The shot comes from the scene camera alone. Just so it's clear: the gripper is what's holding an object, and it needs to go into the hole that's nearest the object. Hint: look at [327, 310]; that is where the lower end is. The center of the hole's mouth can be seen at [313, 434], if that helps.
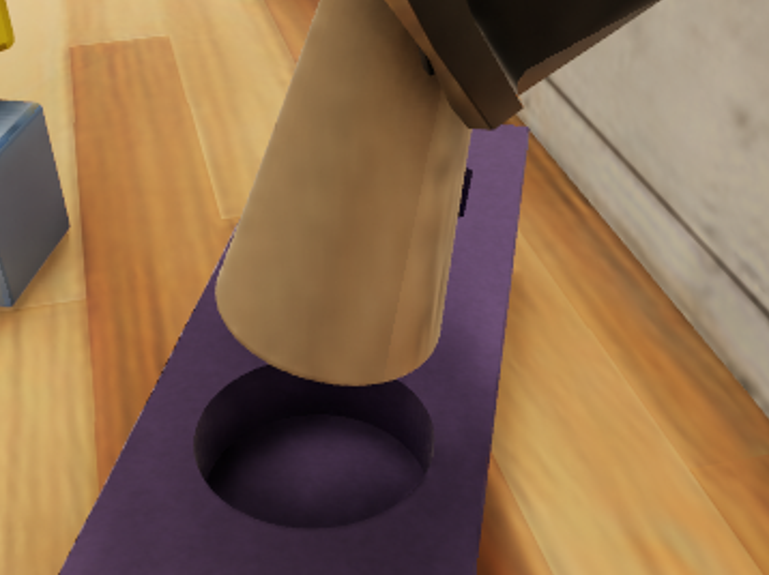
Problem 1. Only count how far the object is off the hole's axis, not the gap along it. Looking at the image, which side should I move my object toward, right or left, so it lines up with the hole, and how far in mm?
Left, 2 mm

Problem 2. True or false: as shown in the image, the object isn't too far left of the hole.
True

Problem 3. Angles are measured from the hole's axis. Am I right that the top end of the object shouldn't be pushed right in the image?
Yes

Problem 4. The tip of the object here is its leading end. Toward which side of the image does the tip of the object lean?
Left

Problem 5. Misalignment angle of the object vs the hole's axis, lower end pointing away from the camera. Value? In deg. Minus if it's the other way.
1

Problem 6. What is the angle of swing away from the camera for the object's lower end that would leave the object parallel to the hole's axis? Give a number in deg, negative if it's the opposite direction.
-1

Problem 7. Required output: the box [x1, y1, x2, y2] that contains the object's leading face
[214, 243, 437, 388]

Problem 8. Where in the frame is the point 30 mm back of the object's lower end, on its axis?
[401, 29]

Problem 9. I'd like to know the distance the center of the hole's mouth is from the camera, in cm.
11.0 cm

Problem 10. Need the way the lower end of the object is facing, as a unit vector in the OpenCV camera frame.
[-0.18, 0.70, 0.70]

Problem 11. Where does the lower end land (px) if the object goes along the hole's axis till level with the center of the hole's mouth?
[329, 432]

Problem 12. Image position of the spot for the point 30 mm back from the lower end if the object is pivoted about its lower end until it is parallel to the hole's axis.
[322, 21]

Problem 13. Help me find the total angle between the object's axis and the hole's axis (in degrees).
12°
